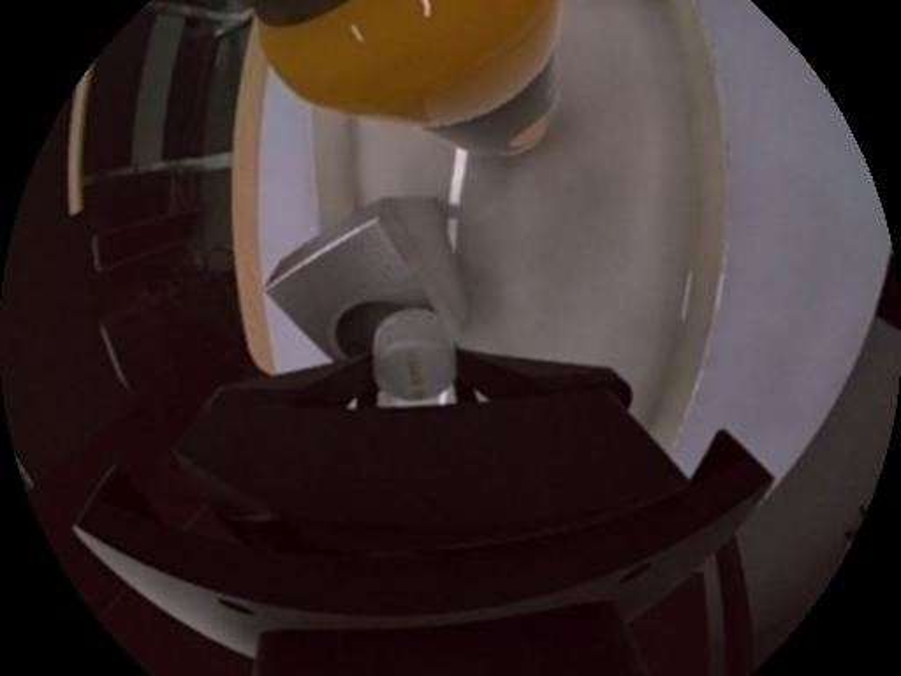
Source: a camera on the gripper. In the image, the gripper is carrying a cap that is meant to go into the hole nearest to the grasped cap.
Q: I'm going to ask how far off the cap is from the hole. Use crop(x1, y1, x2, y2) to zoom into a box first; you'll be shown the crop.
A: crop(260, 210, 540, 490)
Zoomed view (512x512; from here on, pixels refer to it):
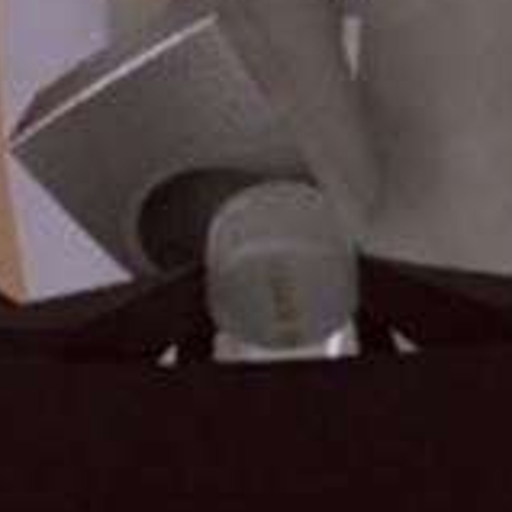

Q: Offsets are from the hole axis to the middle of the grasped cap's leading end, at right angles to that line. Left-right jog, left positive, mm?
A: 13.8 mm

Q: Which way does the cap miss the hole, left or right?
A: right

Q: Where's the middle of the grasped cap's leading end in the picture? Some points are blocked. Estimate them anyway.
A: (280, 241)

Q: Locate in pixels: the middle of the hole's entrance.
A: (217, 234)

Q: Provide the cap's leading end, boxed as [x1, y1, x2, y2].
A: [208, 181, 351, 292]

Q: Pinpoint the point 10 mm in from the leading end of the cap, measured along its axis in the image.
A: (282, 272)

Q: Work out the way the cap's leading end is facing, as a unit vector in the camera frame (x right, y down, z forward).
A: [-0.12, -0.62, 0.78]

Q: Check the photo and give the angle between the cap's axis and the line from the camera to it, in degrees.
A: 39

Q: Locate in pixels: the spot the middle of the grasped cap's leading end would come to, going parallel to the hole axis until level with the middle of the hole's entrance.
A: (279, 230)
